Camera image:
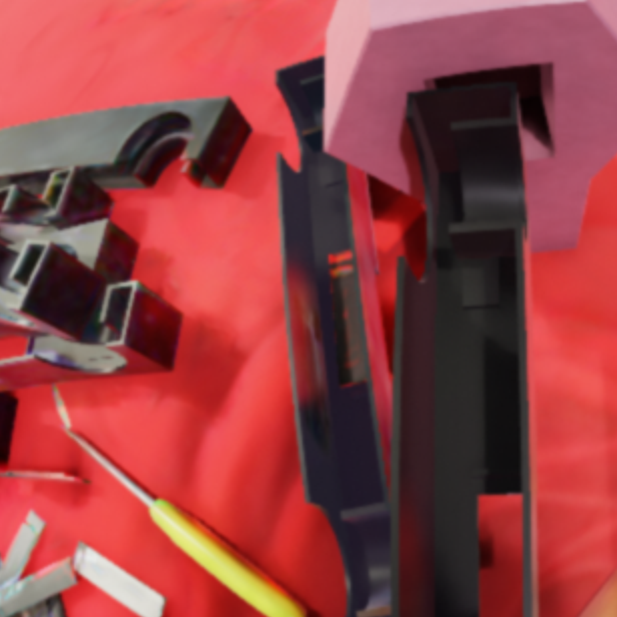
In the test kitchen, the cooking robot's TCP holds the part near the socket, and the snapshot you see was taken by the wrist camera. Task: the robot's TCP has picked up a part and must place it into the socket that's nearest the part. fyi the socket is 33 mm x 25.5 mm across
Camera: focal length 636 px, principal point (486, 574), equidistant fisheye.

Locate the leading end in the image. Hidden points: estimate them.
(471, 130)
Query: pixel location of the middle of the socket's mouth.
(495, 120)
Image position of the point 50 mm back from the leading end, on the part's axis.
(471, 333)
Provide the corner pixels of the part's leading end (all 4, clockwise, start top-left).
(407, 92), (516, 81), (526, 166), (434, 173)
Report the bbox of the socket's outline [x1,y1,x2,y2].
[422, 62, 555, 171]
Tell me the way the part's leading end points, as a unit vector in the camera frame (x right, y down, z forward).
[-0.01, -1.00, 0.03]
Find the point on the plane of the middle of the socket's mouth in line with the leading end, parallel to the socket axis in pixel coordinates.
(470, 121)
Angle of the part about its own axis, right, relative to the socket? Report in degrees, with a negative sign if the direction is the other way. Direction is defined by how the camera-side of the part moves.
-1
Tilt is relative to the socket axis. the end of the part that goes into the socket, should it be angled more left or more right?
left
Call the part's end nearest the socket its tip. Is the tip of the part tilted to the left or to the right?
The tip is tilted to the right.
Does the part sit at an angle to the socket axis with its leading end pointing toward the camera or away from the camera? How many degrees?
Away, 1°
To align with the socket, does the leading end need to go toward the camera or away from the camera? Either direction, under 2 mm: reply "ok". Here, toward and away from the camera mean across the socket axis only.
ok
